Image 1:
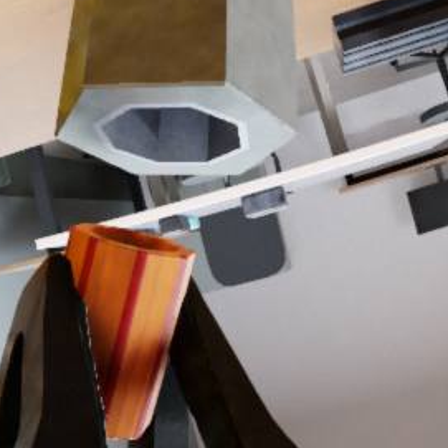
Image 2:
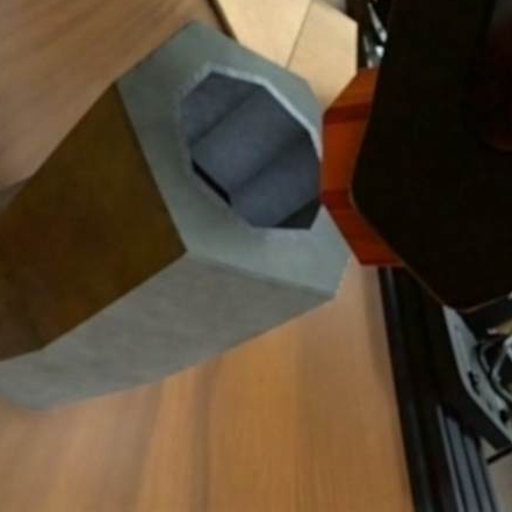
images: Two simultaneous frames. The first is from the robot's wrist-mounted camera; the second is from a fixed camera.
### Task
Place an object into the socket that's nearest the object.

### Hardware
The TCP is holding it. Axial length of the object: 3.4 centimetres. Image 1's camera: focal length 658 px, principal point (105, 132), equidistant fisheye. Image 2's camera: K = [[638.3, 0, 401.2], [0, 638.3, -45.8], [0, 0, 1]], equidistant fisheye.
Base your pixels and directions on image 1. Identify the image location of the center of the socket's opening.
(172, 137)
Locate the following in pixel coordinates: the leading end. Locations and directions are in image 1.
(134, 239)
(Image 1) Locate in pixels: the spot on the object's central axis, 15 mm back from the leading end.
(115, 319)
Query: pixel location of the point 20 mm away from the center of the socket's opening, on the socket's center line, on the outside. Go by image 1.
(164, 253)
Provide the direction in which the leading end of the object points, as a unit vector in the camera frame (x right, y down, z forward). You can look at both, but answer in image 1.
[0.23, -0.97, 0.00]
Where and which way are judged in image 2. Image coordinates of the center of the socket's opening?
(258, 149)
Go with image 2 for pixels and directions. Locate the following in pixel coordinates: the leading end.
(380, 170)
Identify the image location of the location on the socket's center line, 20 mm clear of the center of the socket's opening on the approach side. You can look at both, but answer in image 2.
(366, 61)
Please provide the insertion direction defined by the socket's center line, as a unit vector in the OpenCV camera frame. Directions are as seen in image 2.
[-0.71, 0.63, 0.30]
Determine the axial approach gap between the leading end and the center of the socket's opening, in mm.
15.4
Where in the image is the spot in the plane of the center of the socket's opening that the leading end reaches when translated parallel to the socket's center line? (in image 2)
(291, 230)
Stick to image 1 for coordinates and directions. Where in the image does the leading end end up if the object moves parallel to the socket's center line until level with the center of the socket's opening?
(141, 157)
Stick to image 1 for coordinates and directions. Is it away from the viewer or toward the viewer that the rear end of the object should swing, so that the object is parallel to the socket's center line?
toward
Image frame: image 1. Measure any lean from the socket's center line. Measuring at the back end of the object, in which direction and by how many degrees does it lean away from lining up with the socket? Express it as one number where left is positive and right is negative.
+9°
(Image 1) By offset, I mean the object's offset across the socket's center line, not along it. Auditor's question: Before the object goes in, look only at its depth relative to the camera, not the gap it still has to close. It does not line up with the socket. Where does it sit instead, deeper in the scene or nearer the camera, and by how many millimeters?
Deeper in the scene, 10.3 mm
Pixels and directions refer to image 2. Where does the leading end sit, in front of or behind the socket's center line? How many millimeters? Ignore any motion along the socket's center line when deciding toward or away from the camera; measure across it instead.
4.5 mm in front
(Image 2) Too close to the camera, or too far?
Too close.
